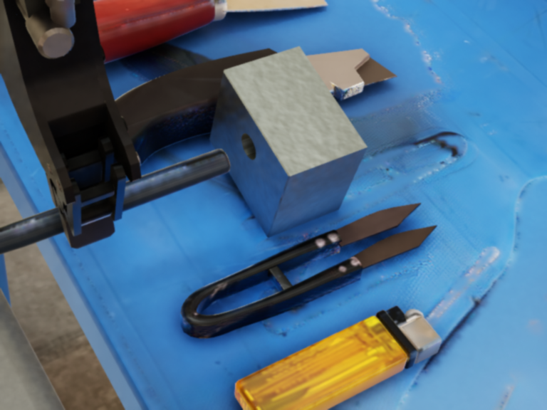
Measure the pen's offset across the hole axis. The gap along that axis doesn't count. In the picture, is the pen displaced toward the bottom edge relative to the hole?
Yes
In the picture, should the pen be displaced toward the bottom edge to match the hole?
No
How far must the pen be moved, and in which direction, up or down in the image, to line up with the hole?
2 mm up
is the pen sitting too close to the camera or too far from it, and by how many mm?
too close to the camera, 8 mm
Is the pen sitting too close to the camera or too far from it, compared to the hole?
Too close
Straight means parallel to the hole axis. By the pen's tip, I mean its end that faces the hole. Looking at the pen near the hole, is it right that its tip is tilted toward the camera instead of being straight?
Yes
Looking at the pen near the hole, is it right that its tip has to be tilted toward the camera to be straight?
No
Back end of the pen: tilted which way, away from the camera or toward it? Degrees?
Away from the camera, 7.4°
